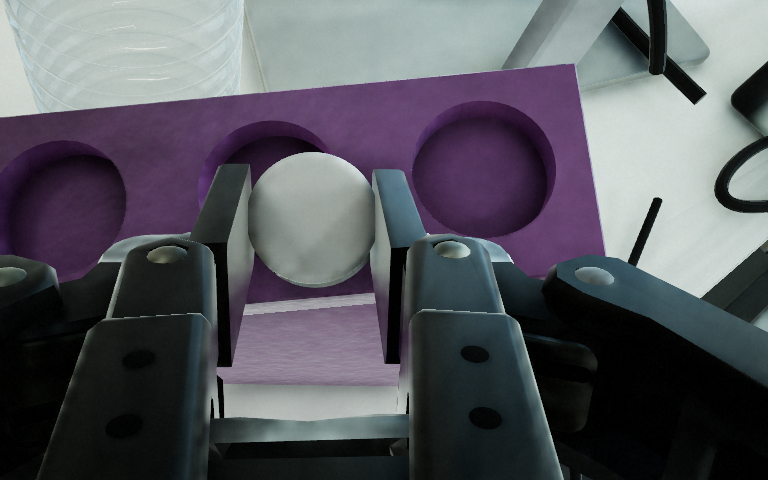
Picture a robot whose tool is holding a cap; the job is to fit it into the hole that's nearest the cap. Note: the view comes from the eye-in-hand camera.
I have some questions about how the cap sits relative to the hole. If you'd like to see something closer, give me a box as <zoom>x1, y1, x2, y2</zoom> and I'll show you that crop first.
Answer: <zoom>120, 70, 530, 480</zoom>
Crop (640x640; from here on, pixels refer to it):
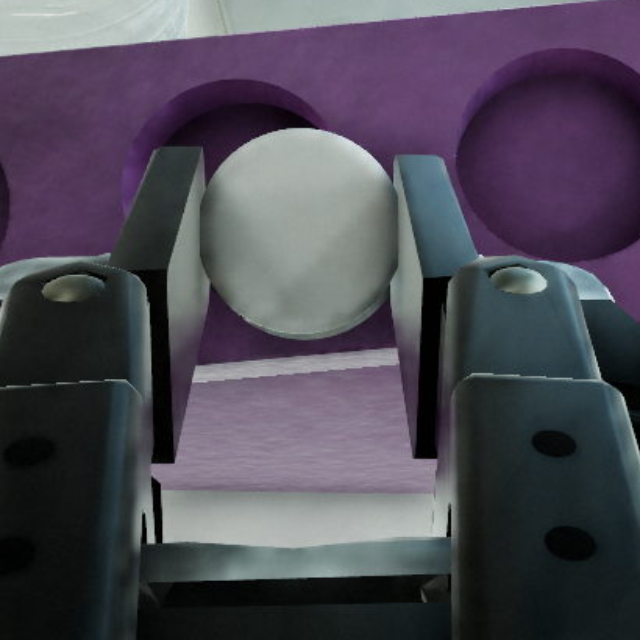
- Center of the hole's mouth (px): (232, 183)
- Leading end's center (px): (305, 239)
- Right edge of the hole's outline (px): (344, 182)
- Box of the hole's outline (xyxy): [121, 78, 344, 293]
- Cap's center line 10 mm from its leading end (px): (302, 233)
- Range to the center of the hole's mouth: 15.7 cm
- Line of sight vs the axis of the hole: 20°
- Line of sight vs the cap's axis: 5°
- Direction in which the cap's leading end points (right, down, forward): [-0.06, 0.05, 1.00]
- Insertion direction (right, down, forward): [0.03, 0.21, 0.98]
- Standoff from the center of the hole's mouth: 8.5 mm
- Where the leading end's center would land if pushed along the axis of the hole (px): (313, 253)
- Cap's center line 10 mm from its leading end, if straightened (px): (295, 221)
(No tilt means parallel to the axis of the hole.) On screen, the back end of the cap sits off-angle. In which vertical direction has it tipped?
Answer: Down
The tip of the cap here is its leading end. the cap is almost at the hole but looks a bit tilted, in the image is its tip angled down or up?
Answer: its tip is angled up.
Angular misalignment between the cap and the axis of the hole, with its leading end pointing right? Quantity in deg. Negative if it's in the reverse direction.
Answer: -5
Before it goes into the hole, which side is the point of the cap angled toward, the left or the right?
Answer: It's angled toward the left.
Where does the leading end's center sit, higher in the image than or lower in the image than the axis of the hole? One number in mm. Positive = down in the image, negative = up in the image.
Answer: 10.7
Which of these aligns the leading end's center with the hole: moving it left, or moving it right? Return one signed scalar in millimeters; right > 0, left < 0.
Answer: -12.2
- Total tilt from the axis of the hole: 11°
